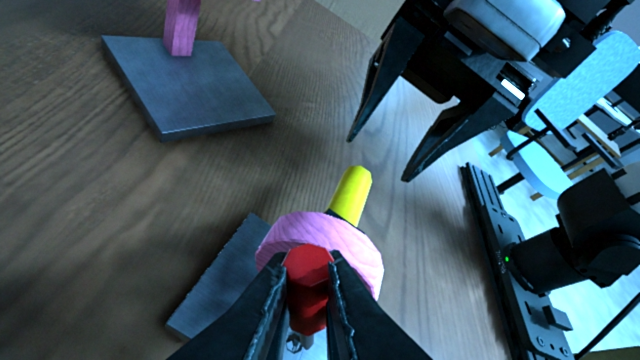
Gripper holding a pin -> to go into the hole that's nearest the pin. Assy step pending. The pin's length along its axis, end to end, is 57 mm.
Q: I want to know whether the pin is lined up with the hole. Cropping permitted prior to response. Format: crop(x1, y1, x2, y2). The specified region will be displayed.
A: crop(270, 230, 400, 360)
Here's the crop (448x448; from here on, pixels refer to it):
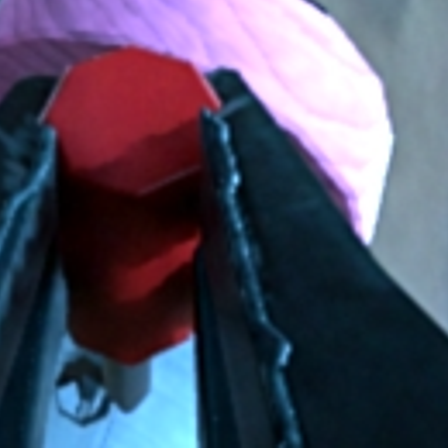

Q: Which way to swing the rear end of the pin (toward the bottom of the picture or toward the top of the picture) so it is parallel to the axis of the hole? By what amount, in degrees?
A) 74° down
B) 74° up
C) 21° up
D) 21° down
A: D

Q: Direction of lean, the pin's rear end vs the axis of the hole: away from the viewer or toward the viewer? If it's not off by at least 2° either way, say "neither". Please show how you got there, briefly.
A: Leading end at (127, 403)
50 mm back along its center line: (132, 159)
If it were straight, that would be at (383, 305)
The difference has a component of 141.8 px toward the viewer
At about 9.24 px/mm, that's 141.8 / 9.24 = 15.3 mm
Its rear end leans asin(15.3 / 50) = 18° that way, so its leading end points away from the viewer
Final answer: Toward

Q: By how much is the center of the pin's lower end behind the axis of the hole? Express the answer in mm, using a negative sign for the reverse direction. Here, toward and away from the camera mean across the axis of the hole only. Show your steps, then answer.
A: Leading end at (127, 403), hole at (84, 385)
Gap along the axis ≈ 13.9 mm
Pushed straight in, it lands at (80, 421)
Its miss has a component of 14.0 px toward the viewer
Scale that way ≈ 7.17 px/mm
Offset = 14.0 / 7.17 = 2.0 mm
Final answer: -2.0
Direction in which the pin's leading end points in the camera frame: [-0.04, 0.79, 0.61]
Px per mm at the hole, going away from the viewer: 7.0
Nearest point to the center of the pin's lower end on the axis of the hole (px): (130, 364)
